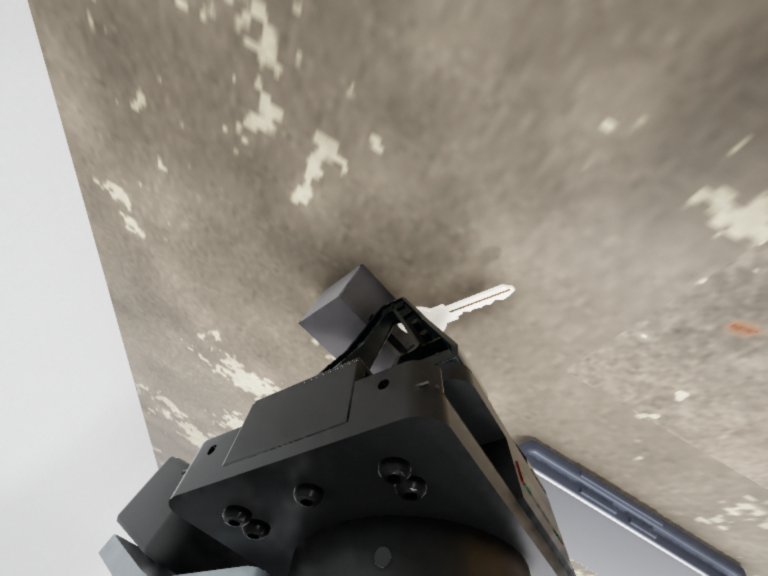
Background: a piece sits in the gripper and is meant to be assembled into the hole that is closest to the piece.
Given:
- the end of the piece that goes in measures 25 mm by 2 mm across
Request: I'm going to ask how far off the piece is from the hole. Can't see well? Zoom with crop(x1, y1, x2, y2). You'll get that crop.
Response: crop(340, 160, 570, 390)
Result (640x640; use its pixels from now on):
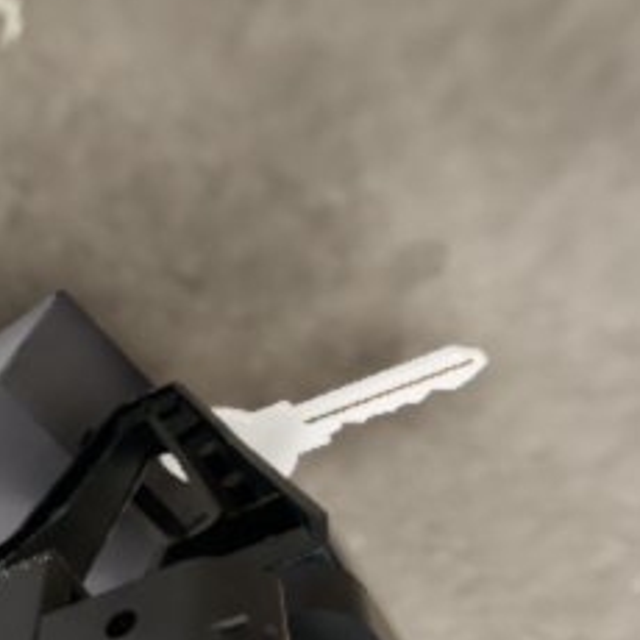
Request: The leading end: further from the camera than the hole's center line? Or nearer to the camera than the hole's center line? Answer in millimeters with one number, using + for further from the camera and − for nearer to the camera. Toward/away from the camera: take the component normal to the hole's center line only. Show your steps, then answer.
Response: Leading end at (175, 471), hole at (135, 489)
Gap along the axis ≈ 4.7 mm
Pushed straight in, it lands at (157, 479)
Its miss has a component of 24.2 px further from the camera
Scale that way ≈ 3.47 px/mm
Offset = 24.2 / 3.47 = 7.0 mm
So: +7.0
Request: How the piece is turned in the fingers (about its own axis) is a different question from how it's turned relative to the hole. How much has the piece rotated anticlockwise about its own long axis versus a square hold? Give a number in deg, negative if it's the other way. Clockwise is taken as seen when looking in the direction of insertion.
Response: +15
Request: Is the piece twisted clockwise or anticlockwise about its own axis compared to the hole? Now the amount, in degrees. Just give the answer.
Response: anticlockwise, 17°
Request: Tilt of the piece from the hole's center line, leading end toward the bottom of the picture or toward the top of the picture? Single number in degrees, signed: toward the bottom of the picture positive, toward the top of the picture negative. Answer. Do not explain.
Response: -3
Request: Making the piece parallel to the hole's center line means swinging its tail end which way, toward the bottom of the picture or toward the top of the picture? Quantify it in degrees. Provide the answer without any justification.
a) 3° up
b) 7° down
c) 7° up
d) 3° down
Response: a
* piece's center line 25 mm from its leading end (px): (281, 431)
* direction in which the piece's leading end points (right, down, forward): [-0.69, 0.36, 0.63]
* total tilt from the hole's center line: 3°
